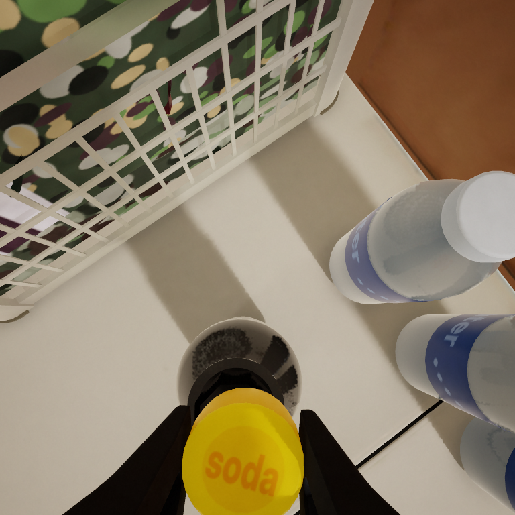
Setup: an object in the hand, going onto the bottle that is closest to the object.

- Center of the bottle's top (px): (234, 420)
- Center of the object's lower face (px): (245, 440)
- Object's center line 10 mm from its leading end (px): (244, 454)
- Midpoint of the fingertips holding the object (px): (245, 427)
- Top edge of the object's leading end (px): (245, 387)
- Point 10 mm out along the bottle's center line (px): (232, 430)
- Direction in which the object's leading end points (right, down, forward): [-0.01, 0.11, 0.99]
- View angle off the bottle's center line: 14°
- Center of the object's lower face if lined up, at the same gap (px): (233, 422)
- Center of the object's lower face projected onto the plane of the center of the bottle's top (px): (245, 438)

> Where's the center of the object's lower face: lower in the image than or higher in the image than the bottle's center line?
Lower

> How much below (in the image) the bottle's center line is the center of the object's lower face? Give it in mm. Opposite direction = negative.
5

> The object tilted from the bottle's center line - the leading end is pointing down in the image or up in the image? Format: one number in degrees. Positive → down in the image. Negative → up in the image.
-1

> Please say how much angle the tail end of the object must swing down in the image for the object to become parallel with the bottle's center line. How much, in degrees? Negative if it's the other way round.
-1

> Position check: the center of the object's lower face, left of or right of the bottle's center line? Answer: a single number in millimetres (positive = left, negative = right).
-3
